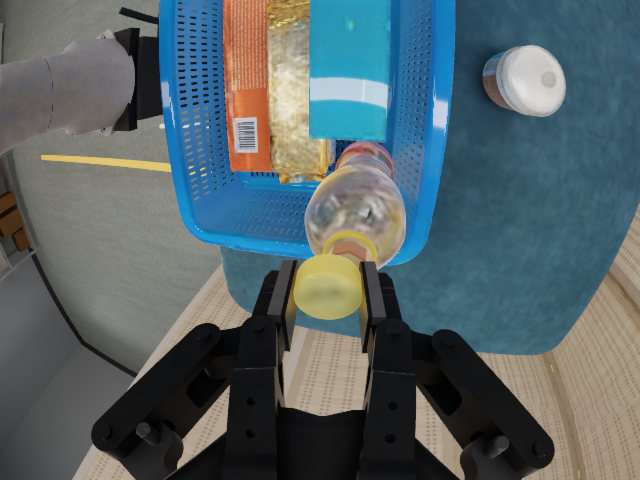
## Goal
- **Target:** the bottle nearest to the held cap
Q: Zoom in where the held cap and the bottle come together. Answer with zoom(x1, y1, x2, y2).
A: zoom(280, 200, 420, 340)
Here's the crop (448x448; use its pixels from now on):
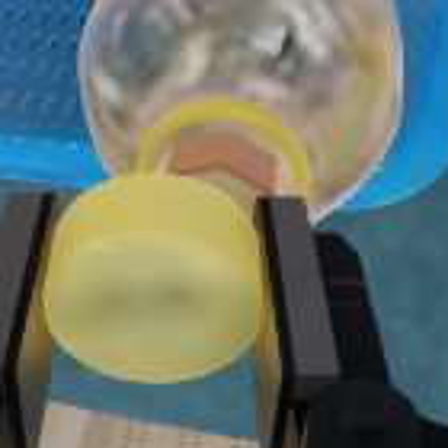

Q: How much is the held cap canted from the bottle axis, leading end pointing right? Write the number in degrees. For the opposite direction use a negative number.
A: -8

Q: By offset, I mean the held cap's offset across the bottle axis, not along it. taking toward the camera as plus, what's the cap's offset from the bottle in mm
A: +5.1 mm

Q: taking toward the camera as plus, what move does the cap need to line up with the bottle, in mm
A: -5.1 mm

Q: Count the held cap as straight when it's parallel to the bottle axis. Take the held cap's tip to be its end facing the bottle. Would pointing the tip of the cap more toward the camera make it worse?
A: Yes

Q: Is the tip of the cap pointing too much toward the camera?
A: Yes

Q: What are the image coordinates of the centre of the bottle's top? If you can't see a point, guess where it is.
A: x=212, y=225

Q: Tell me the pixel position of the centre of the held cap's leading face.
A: x=156, y=248

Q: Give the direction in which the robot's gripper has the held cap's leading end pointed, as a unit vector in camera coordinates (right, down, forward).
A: [0.07, -0.59, 0.80]

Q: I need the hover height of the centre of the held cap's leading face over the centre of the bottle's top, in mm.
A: 15.2 mm

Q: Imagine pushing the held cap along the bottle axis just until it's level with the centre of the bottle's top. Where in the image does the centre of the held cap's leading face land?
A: x=172, y=189
